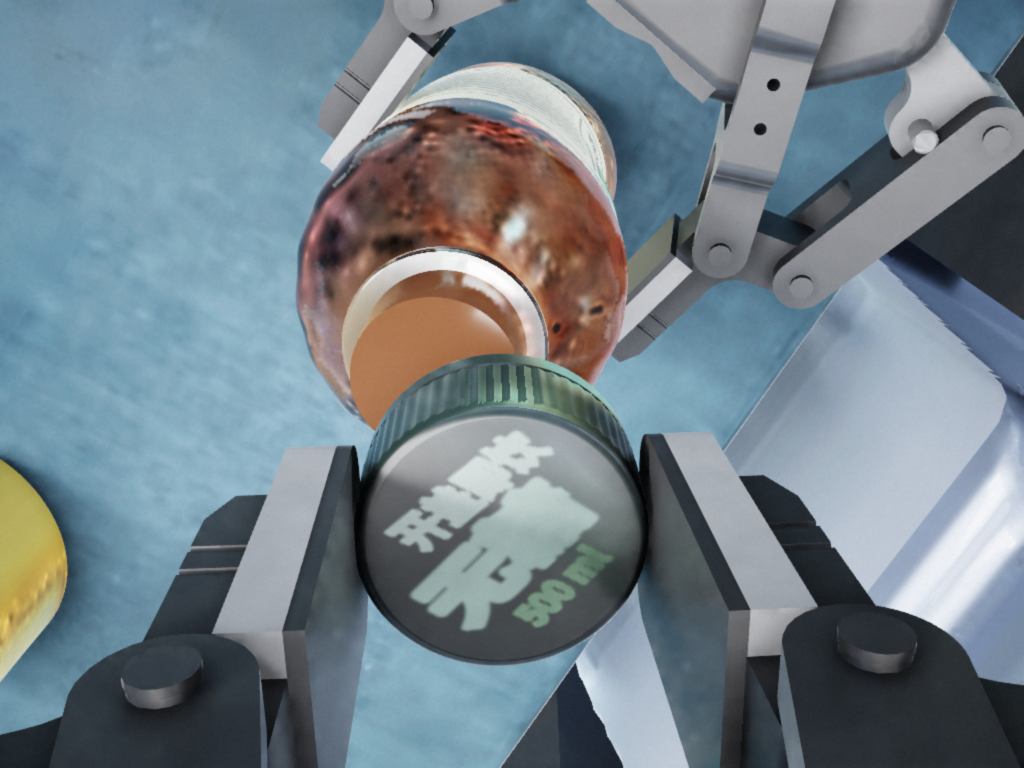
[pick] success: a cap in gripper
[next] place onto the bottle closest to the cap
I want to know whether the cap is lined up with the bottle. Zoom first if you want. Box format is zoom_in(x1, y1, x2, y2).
zoom_in(300, 80, 900, 680)
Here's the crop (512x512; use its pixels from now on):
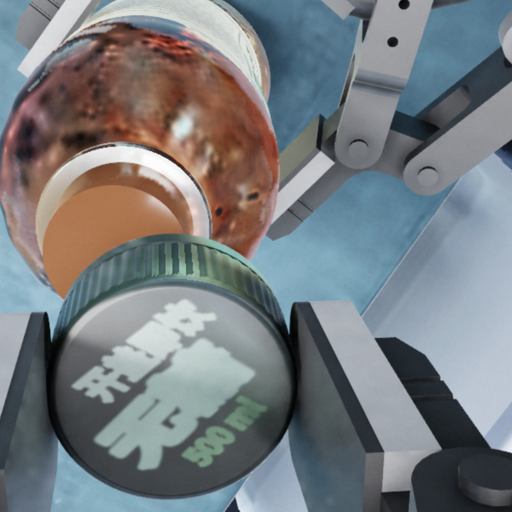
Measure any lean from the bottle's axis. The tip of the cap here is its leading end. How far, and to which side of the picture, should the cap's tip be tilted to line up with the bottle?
3.5° to the right
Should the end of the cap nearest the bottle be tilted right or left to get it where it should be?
right
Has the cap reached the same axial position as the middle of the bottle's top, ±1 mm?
No
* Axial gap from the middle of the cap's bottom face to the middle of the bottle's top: 35.7 mm
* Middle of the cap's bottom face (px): (170, 340)
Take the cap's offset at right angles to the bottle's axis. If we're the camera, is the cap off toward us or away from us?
toward us
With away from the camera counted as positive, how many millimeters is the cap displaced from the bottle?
-2.7 mm
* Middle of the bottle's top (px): (115, 255)
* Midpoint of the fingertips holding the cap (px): (174, 400)
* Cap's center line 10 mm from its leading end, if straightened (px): (168, 376)
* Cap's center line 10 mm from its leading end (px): (173, 375)
